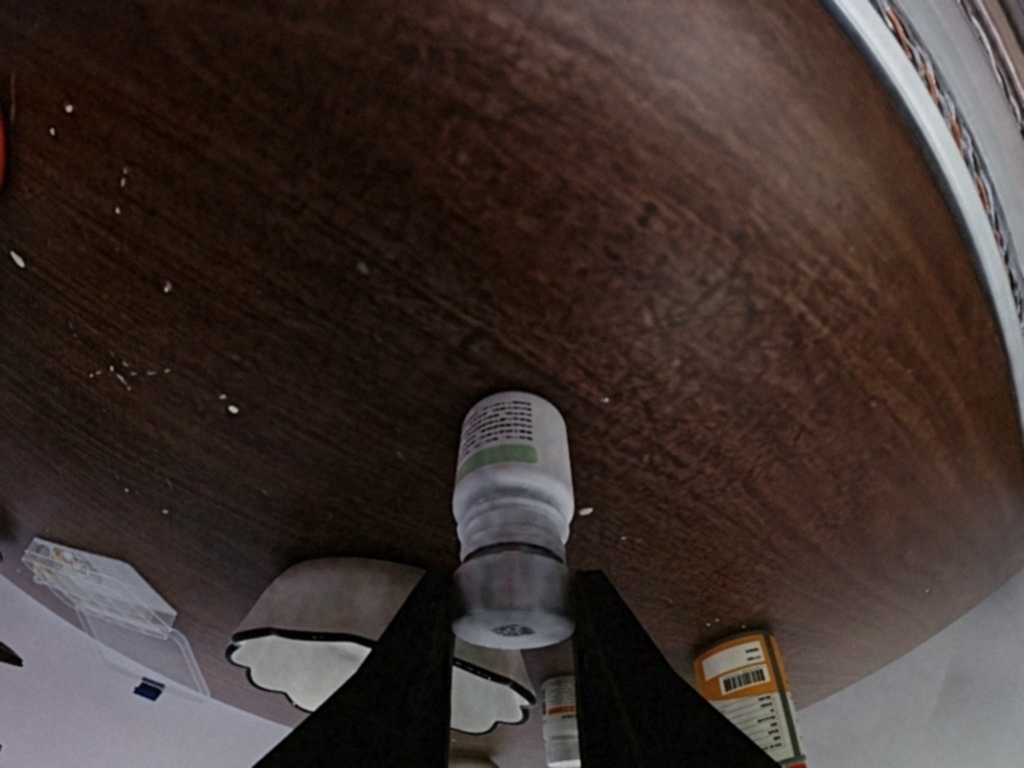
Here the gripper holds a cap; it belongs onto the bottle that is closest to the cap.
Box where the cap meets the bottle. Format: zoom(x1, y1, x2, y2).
zoom(440, 460, 650, 670)
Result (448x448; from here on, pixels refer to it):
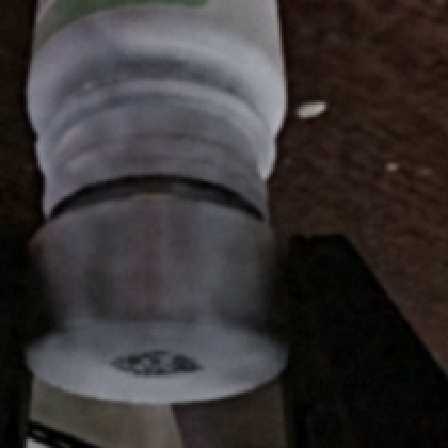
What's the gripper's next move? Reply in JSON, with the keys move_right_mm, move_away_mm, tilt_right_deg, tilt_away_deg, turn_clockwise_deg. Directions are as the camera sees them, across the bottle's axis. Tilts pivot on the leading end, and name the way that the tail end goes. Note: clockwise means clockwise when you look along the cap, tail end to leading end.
{"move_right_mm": -0.2, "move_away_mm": 0.3, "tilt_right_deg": 0, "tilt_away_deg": -5, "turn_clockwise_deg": 0}
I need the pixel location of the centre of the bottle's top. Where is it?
(155, 242)
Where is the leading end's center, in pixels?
(156, 257)
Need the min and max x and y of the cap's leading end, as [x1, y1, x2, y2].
[27, 196, 286, 306]
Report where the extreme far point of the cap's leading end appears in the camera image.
(156, 306)
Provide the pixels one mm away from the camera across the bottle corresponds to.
5.0
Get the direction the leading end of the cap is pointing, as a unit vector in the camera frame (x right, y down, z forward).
[0.00, -0.65, 0.76]
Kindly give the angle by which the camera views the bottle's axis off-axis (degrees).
58
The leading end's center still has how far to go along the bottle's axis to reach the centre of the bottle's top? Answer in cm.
0.2 cm
